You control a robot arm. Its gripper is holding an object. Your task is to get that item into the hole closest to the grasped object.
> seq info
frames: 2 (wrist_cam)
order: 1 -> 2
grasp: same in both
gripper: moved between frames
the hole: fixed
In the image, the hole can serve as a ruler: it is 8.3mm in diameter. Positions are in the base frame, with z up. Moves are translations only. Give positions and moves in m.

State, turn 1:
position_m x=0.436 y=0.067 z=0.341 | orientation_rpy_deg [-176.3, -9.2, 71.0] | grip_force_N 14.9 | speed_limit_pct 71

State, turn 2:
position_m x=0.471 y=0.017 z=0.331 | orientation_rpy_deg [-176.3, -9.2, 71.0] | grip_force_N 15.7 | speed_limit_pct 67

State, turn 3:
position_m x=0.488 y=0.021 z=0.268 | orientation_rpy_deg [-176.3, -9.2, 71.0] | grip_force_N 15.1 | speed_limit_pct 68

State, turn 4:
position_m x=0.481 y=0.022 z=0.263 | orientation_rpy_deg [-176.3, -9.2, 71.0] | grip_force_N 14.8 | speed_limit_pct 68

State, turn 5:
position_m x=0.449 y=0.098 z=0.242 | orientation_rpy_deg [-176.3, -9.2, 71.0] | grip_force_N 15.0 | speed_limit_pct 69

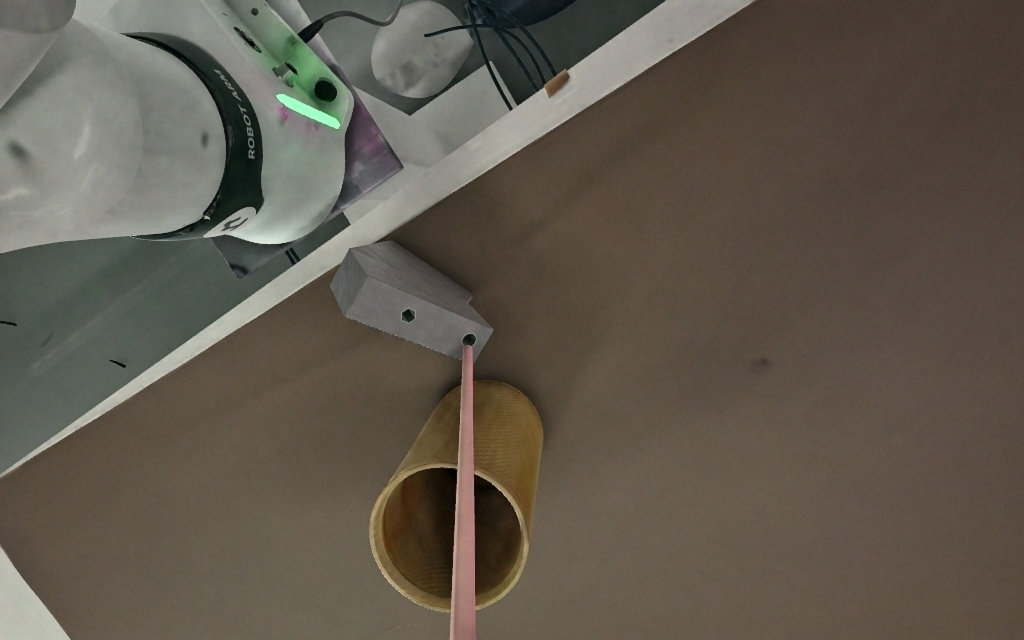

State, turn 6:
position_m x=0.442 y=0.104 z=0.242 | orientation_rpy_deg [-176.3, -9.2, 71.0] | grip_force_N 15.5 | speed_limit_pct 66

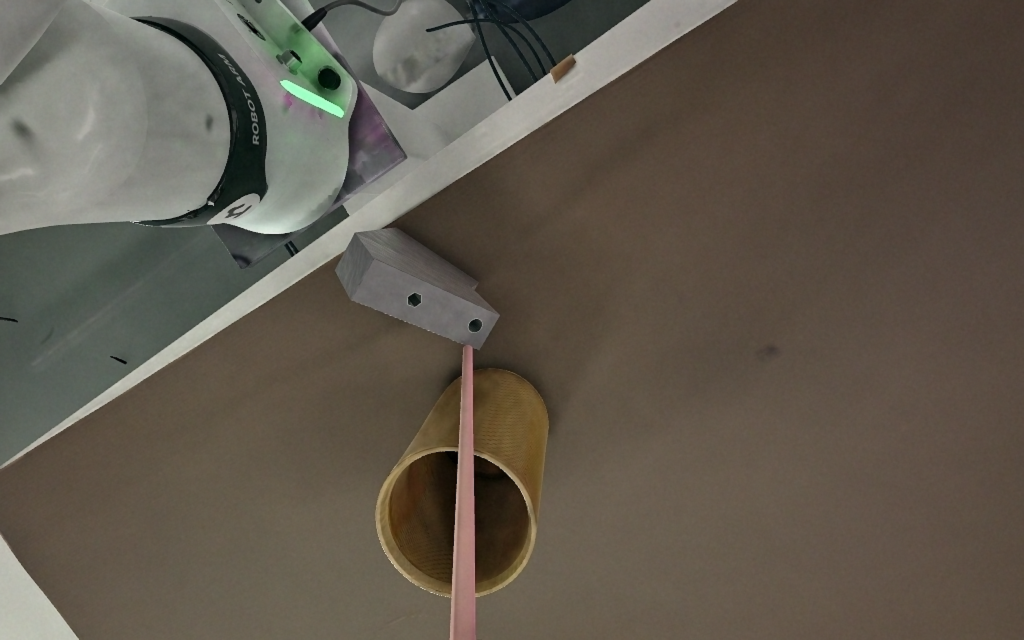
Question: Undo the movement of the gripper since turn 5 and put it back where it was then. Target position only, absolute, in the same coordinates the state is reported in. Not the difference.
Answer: x=0.449 y=0.098 z=0.242
